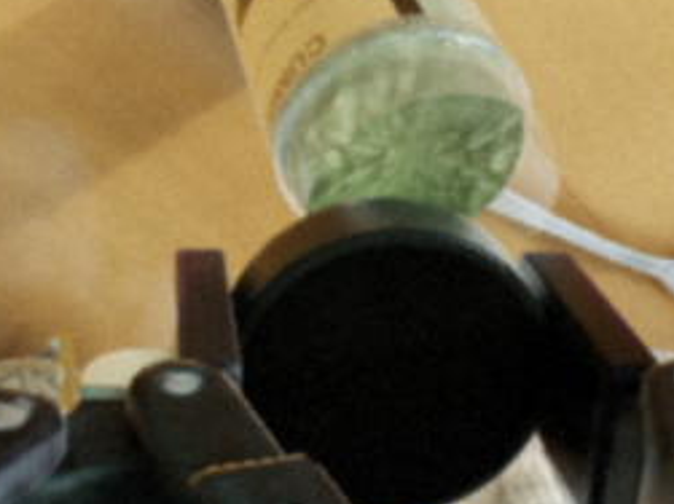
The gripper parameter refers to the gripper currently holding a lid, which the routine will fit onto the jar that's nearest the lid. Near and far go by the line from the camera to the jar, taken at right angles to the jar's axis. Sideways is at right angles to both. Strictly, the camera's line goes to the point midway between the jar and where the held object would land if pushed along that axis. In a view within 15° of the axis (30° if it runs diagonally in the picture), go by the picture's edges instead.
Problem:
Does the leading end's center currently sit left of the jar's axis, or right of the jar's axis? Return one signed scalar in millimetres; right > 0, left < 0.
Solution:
-15.6
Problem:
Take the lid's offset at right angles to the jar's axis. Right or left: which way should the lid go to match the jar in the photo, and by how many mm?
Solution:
Right, 15.6 mm
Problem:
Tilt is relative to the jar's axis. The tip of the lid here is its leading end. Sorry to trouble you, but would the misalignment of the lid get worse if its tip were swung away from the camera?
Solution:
Yes
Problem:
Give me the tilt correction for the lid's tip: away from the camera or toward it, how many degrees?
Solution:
Toward the camera, 18.2°
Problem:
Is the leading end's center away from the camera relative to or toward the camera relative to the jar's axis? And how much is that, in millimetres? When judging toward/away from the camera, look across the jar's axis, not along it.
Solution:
5.0 mm away
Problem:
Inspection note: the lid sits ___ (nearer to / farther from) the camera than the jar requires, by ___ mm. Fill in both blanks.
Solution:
Farther from, 5.0 mm
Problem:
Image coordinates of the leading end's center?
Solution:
(375, 341)
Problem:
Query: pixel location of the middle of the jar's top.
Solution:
(411, 157)
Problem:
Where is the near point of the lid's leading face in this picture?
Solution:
(317, 209)
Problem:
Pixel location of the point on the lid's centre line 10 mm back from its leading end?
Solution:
(387, 376)
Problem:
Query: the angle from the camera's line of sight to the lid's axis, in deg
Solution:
29.8
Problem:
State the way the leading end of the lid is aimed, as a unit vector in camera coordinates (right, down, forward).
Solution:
[-0.04, -0.36, 0.93]
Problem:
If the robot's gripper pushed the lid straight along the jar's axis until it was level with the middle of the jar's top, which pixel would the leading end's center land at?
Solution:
(330, 215)
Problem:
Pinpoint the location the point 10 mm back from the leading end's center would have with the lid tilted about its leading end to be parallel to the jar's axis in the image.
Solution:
(394, 392)
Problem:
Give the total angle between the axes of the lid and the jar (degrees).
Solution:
18.2
